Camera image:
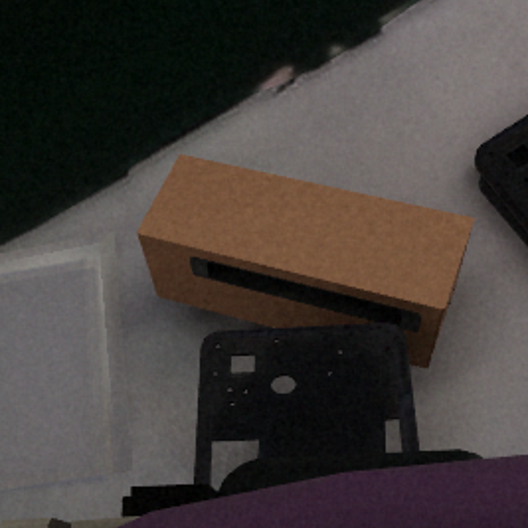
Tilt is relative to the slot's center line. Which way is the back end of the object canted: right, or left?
It's canted right.
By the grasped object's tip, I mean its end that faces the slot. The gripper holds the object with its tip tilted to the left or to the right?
The tip is tilted to the left.
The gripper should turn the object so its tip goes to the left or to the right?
So the tip goes to the right.
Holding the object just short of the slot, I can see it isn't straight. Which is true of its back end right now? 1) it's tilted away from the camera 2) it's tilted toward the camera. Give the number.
2
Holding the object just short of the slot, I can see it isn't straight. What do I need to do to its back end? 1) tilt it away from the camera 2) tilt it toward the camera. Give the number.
1
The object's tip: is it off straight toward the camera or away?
Away, by 8.7°.
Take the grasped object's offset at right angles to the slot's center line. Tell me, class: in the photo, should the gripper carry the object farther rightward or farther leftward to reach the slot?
It should carry it farther leftward.
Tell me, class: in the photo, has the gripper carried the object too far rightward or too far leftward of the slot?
It has carried it too far rightward.
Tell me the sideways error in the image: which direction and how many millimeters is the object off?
Right, 5.6 mm
